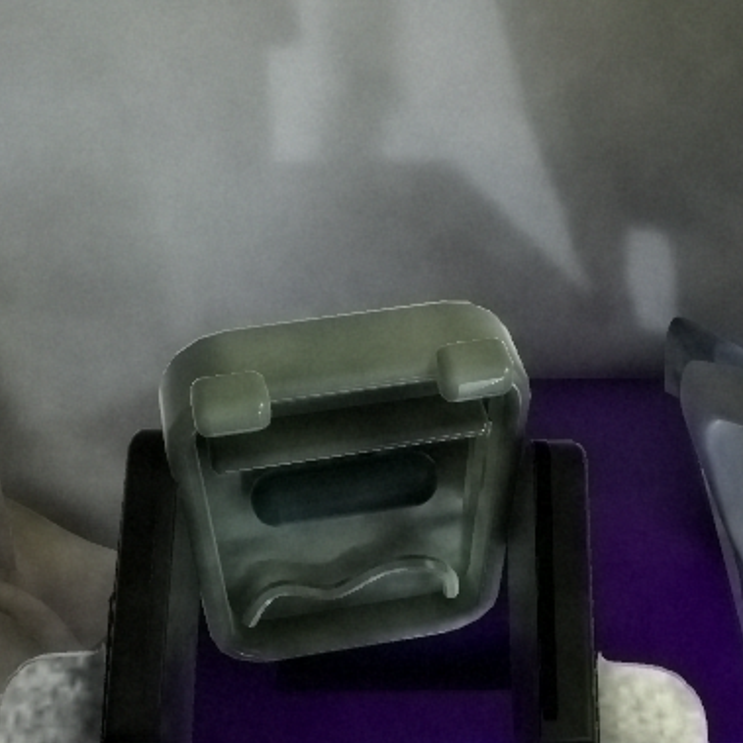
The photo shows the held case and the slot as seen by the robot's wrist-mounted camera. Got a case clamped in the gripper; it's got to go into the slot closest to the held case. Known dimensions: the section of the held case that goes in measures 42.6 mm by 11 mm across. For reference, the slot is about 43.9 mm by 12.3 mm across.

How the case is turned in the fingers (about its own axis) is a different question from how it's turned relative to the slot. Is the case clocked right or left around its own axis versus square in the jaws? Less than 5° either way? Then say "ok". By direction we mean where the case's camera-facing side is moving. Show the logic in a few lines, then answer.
Across its leading end, its midline runs from (245, 638) to (460, 602)
Square in the fingers, that would run from (244, 621) to (464, 619)
So it's rolled about 11° right
Final answer: right
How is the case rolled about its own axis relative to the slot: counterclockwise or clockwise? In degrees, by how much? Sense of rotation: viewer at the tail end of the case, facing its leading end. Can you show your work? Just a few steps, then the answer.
Across its leading end, its midline runs from (245, 638) to (460, 602)
Matched to the slot, that would run from (244, 621) to (464, 619)
So it's rolled about 11° counterclockwise
Final answer: counterclockwise, 11°
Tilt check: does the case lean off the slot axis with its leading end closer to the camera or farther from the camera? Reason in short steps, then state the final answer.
If it were straight, the case would be seen about 29° from end-on
It's seen about 33° from end-on
Its tail end leans 33 - 29 = 4° farther from the camera, so its leading end points closer to the camera
Final answer: closer
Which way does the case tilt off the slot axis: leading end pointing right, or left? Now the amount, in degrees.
right, 1°
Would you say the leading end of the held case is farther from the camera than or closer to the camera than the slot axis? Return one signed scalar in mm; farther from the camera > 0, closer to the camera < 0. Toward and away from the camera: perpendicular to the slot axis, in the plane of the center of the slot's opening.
1.1
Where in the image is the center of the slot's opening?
(406, 655)
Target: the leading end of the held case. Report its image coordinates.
(354, 620)
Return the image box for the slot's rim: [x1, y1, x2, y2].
[267, 620, 548, 691]
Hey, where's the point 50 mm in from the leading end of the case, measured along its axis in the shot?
(350, 381)
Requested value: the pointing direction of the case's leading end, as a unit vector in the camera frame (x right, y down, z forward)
[0.01, 0.62, 0.78]
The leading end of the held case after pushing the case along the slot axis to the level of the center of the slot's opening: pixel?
(354, 646)
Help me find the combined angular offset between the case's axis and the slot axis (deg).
4°
